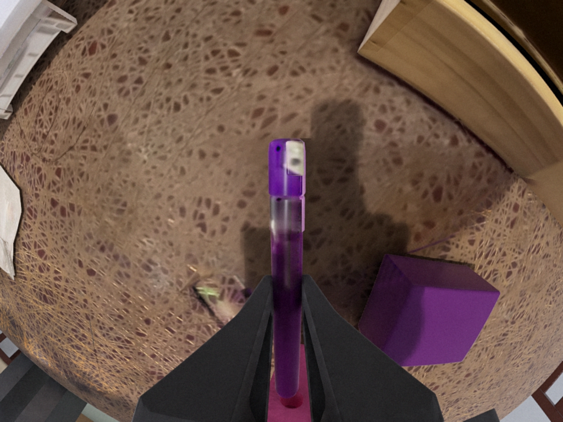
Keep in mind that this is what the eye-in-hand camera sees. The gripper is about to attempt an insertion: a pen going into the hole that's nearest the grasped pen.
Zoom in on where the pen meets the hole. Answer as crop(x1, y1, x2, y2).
crop(220, 292, 350, 422)
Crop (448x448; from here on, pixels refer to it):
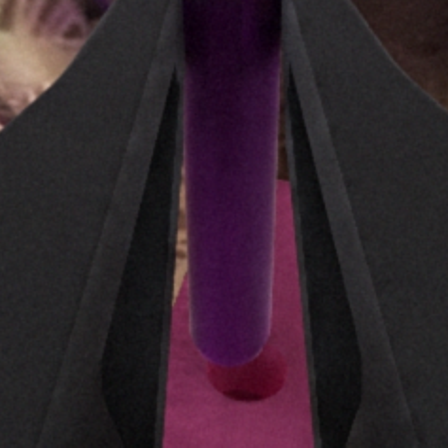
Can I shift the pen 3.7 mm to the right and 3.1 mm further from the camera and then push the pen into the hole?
No. Tilt the pen's rear end 4° to the right, pivoting on its leading end. Then make that move, and slide it straight in.
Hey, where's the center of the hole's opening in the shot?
(247, 369)
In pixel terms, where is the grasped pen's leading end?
(230, 342)
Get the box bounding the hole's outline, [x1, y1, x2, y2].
[206, 338, 288, 401]
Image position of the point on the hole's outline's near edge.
(242, 401)
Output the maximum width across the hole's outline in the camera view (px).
82 px
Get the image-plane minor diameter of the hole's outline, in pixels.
62 px
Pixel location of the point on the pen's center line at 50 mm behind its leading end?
(230, 119)
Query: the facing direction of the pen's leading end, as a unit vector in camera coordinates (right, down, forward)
[0.01, 0.98, 0.20]
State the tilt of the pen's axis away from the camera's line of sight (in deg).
39°
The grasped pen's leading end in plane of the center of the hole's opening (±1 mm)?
no
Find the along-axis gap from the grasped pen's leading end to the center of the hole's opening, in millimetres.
12.2 mm
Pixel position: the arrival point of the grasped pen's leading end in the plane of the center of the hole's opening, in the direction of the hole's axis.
(224, 379)
